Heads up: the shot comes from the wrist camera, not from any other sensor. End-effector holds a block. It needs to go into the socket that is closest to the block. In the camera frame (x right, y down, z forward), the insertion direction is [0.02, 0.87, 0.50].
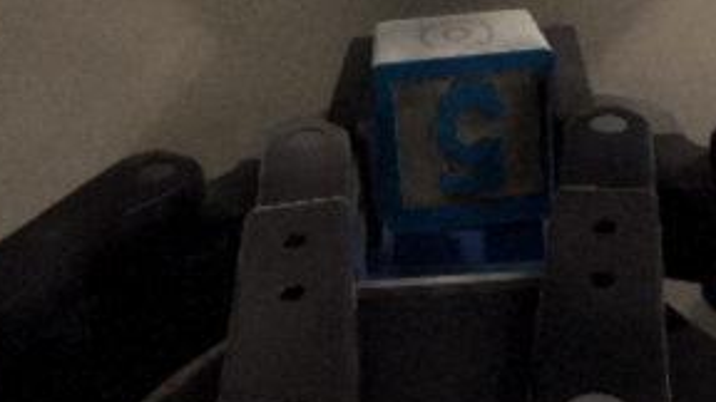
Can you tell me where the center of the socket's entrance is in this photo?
(467,207)
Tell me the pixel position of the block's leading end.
(468,191)
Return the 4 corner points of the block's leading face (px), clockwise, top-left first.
(388,169), (536,154), (562,217), (387,236)
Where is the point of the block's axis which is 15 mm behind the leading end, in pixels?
(462,113)
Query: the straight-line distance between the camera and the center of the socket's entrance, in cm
17.8 cm
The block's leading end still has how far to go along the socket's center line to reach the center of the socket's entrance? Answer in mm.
5.6 mm
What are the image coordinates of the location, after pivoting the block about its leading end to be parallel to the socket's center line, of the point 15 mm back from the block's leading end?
(466,121)
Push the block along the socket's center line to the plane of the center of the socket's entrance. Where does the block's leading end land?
(469,216)
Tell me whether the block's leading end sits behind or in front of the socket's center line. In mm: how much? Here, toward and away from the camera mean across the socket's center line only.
2.6 mm in front
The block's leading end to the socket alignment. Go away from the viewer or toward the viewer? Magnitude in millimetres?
2.6 mm away
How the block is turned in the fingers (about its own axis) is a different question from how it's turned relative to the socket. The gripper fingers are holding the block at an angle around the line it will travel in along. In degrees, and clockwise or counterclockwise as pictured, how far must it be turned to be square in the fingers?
5.4 degrees, clockwise
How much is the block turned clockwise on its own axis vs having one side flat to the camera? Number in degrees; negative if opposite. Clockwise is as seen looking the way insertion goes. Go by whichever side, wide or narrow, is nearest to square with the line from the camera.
-2.4
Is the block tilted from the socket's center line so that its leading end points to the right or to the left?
Right
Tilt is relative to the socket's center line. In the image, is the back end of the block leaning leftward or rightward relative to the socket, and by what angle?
Leftward, 2.9°
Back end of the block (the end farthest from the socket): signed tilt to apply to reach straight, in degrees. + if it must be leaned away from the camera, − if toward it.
-12.7°
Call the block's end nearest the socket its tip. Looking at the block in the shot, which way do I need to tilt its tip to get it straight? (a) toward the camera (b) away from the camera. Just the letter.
b
